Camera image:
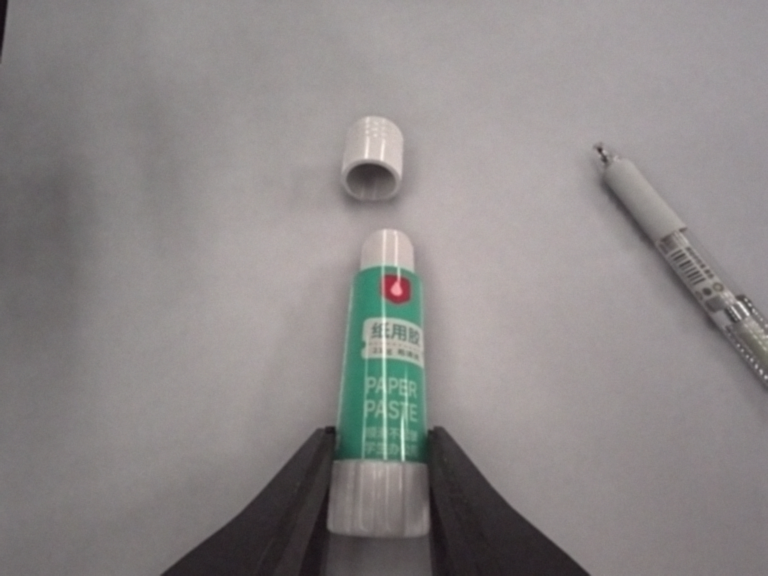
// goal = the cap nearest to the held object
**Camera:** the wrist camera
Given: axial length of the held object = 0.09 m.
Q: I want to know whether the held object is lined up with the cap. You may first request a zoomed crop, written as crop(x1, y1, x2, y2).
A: crop(190, 90, 530, 430)
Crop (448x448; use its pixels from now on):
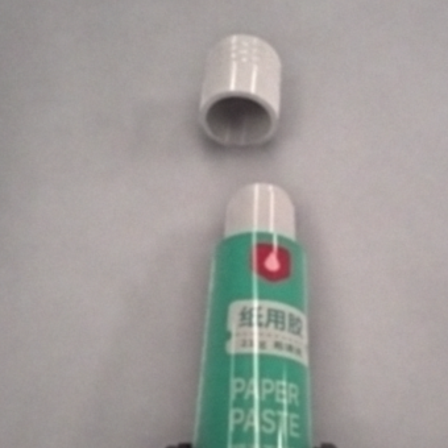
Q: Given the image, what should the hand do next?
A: Tilt the held object's rear end 6° away from the camera, pivoting on its leading end. Move the held object 8.7 mm left and 1.7 mm toward the camera. Then slide it straight in.
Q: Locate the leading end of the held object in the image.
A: (260, 203)
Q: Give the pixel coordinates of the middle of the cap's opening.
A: (238, 121)
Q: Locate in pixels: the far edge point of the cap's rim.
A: (237, 144)
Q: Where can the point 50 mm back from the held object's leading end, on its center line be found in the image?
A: (255, 370)
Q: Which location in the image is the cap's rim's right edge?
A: (271, 124)
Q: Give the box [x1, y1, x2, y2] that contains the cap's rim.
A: [206, 96, 271, 144]
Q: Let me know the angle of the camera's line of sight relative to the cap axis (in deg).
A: 46°
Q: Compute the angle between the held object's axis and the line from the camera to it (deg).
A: 50°
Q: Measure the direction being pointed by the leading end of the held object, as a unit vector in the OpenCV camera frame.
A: [0.03, -0.85, 0.53]
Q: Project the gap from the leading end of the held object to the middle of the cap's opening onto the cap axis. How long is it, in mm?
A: 29.1 mm
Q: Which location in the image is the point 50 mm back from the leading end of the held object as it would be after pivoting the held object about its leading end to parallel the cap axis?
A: (250, 375)
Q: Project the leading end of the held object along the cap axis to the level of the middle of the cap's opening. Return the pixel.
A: (265, 128)
